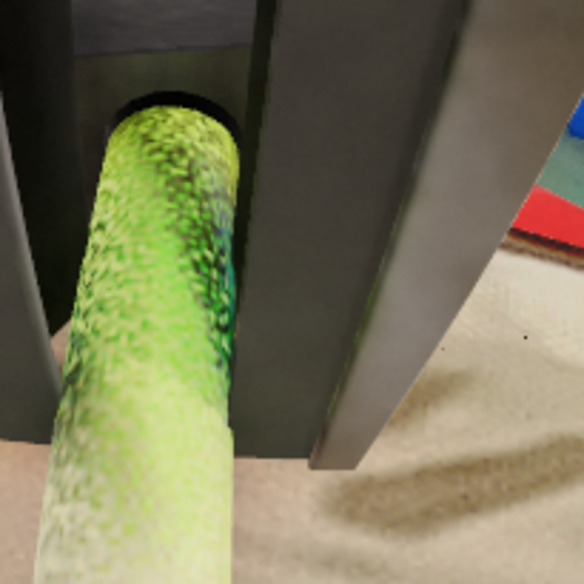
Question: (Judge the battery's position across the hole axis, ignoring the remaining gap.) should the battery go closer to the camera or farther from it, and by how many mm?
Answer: farther from the camera, 2.7 mm
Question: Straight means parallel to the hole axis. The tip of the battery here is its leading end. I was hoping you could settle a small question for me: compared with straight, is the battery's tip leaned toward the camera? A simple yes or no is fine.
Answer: Yes
